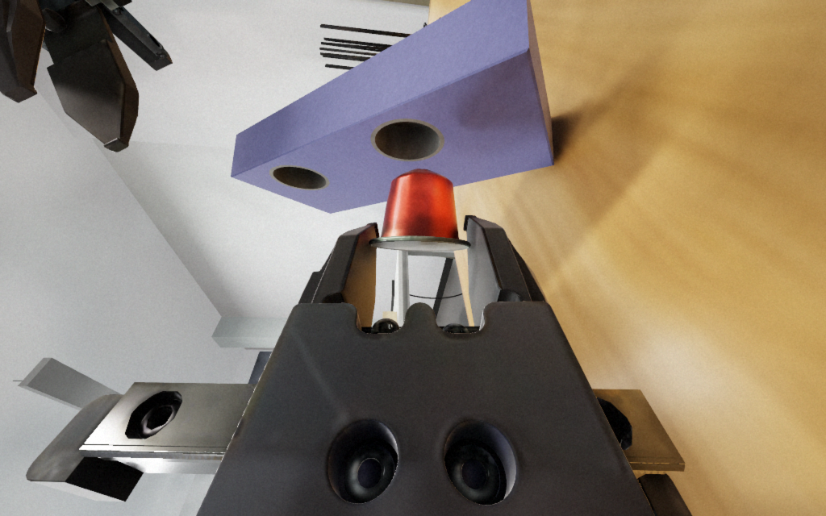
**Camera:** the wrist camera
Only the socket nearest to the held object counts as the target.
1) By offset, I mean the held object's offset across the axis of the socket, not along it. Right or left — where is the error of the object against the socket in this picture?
Right

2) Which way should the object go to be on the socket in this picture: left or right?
left

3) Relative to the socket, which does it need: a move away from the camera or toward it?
away

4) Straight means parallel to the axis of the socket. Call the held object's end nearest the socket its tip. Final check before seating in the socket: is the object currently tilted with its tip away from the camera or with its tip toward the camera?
It is tilted with its tip 6° toward the camera.

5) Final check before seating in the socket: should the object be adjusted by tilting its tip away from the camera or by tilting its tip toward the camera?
It should be adjusted by tilting its tip 6° away from the camera.
